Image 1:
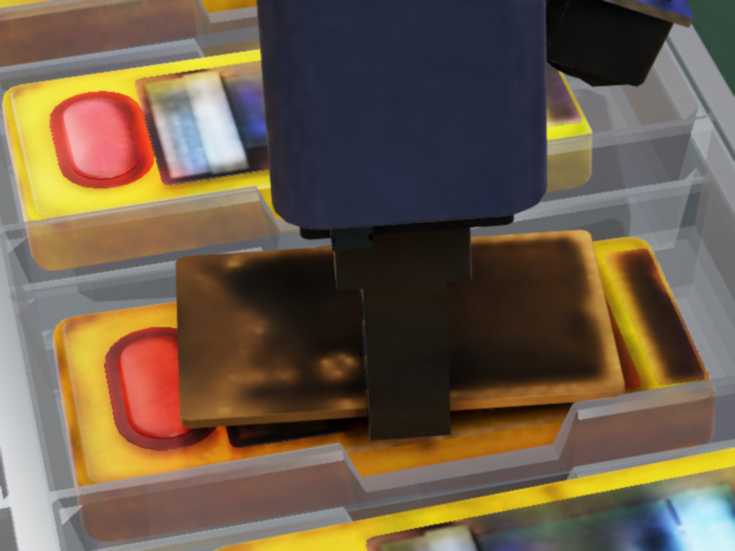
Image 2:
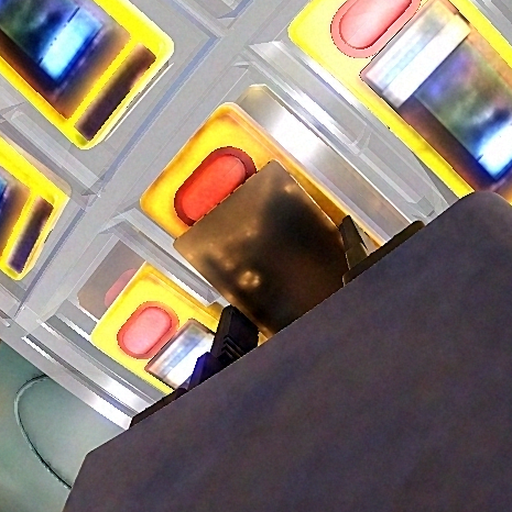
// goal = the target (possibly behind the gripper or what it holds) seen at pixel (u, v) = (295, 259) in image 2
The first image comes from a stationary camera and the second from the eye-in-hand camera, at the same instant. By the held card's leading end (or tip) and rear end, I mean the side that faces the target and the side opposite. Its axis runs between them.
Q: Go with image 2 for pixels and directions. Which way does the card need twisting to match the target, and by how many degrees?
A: Counterclockwise, 7°

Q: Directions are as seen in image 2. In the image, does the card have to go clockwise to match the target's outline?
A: No.

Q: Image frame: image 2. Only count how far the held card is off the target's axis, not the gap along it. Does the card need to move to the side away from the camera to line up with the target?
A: No
